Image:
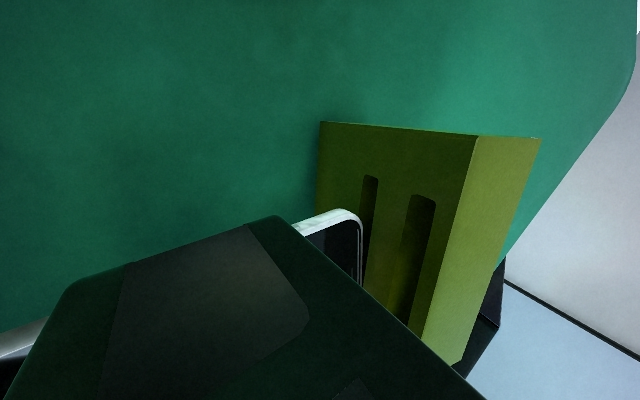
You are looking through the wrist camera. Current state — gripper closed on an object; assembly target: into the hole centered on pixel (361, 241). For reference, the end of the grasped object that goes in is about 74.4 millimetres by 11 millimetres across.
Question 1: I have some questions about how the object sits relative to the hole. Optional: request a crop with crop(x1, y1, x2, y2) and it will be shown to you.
crop(170, 60, 510, 400)
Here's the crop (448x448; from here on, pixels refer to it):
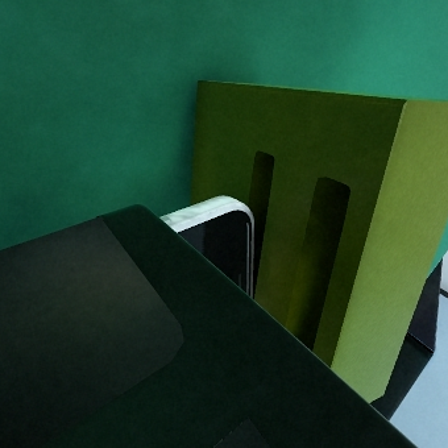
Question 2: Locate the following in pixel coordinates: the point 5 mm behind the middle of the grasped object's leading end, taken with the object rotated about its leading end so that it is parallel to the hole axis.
(236, 272)
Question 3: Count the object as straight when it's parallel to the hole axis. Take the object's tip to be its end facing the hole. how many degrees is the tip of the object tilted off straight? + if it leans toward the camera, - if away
-2°
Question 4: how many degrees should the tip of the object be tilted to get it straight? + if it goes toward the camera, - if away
+2°
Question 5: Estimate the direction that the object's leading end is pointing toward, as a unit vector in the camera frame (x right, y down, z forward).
[0.83, -0.27, 0.48]
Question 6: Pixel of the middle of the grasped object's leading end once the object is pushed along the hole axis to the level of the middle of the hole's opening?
(257, 266)
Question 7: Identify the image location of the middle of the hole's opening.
(252, 239)
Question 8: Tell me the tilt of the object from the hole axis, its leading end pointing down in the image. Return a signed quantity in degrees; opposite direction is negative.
-12
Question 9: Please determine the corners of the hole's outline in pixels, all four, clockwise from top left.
(254, 148), (275, 156), (250, 320), (235, 301)
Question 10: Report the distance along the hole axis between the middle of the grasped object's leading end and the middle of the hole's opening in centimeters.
0.6 cm
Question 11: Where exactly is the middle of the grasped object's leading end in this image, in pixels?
(246, 269)
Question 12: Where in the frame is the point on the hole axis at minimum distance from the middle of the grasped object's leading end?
(241, 241)
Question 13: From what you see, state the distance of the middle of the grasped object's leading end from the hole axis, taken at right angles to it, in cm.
1.2 cm
